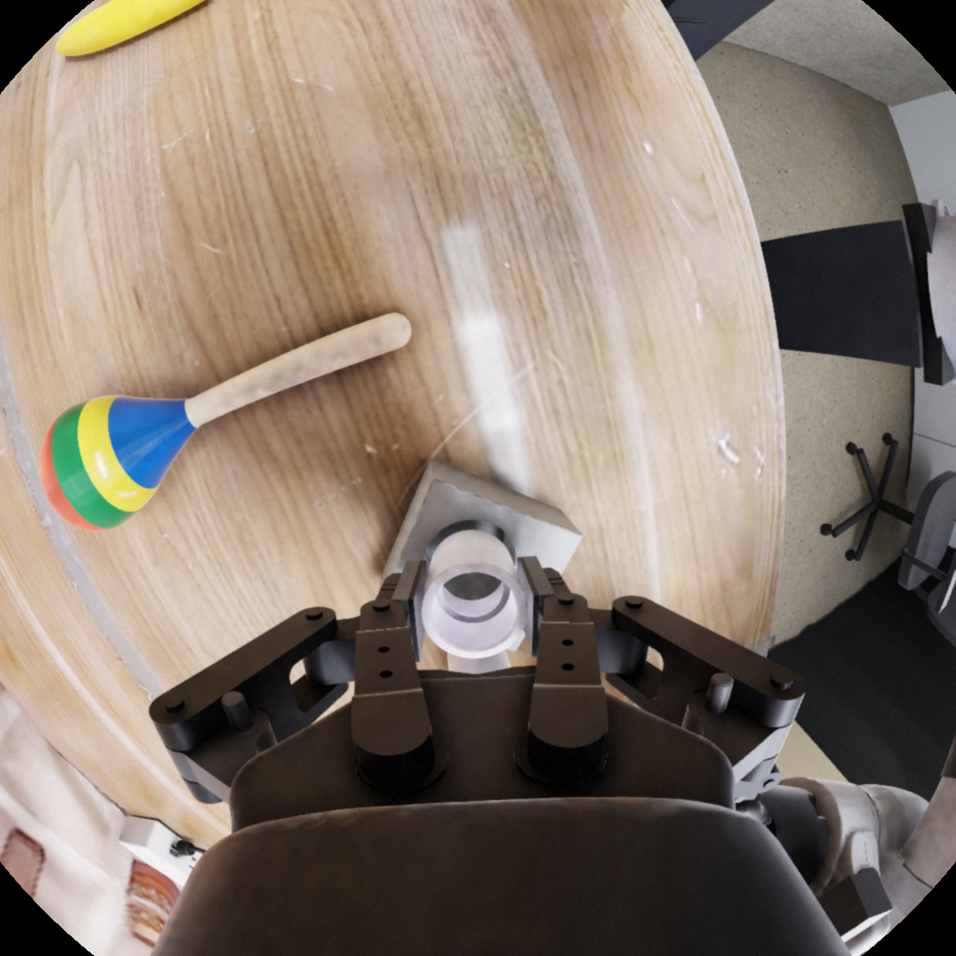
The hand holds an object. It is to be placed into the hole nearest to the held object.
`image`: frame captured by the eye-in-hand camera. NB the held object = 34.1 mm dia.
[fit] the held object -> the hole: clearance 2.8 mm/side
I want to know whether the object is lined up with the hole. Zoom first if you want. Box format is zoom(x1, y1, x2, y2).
zoom(360, 480, 550, 670)
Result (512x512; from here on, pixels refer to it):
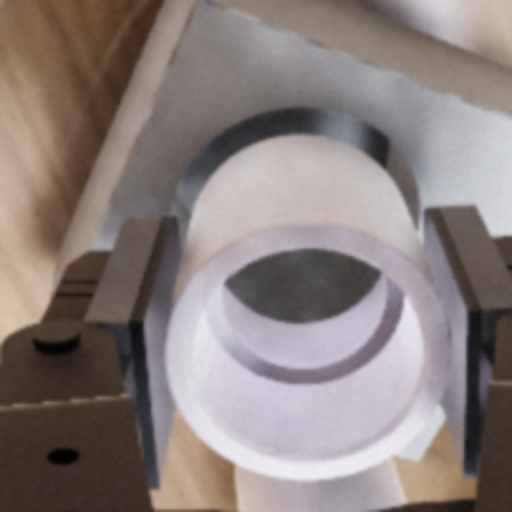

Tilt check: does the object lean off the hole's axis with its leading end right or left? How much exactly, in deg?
right, 3°

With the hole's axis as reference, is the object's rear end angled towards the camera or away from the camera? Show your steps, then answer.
If it were straight, the object would be seen about 30° from end-on
It's seen about 19° from end-on
Its rear end leans 30 - 19 = 11° towards the camera, so its leading end points away from the camera
Final answer: towards

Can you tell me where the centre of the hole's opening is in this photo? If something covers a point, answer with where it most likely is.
(297, 222)

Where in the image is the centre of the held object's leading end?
(300, 240)

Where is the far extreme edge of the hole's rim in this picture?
(322, 322)

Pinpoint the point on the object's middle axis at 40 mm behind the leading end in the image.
(307, 346)

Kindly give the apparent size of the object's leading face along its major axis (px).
221 px

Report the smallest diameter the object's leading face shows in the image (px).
206 px

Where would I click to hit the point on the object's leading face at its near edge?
(275, 136)

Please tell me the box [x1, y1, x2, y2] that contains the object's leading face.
[189, 133, 410, 340]

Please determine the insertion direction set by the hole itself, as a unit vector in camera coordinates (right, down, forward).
[-0.14, -0.30, 0.95]

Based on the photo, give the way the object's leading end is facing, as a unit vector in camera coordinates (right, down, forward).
[-0.04, -0.11, 0.99]

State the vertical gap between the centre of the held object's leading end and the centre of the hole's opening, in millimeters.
5.5 mm

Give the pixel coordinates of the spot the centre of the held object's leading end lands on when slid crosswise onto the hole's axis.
(301, 239)

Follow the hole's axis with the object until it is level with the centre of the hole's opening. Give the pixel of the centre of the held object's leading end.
(296, 223)

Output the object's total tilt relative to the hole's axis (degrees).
12°
